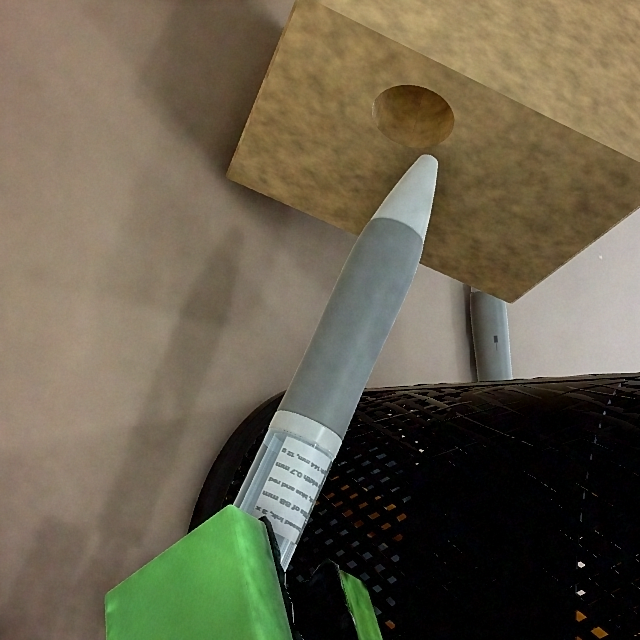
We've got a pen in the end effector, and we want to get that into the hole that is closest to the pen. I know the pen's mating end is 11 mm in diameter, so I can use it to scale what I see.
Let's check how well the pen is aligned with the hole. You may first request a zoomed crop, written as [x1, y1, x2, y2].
[280, 0, 640, 360]
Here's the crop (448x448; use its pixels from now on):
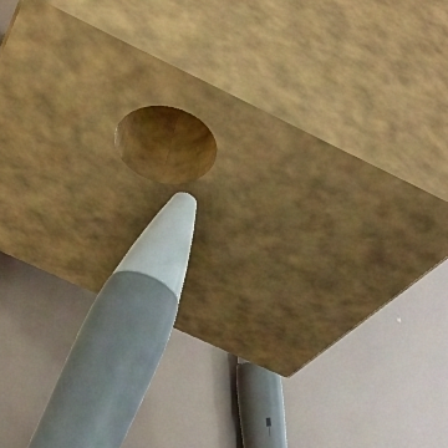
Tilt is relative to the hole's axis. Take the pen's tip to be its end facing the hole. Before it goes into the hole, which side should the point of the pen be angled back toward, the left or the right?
It should be angled back toward the left.
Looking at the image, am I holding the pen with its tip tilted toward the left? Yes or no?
No
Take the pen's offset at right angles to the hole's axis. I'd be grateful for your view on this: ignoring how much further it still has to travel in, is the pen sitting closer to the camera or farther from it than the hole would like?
farther
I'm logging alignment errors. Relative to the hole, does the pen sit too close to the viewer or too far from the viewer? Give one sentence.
It sits too far from the viewer.
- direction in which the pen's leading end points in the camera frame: [0.40, -0.85, 0.34]
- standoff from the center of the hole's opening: 5 mm
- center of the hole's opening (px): [165, 146]
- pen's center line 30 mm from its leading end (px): [101, 385]
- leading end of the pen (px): [185, 199]
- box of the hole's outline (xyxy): [114, 105, 217, 183]
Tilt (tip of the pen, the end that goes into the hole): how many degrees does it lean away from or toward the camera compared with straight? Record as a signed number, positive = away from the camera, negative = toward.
-8°
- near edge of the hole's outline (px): [174, 107]
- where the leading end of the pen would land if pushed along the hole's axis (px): [192, 172]
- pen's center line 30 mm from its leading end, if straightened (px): [138, 382]
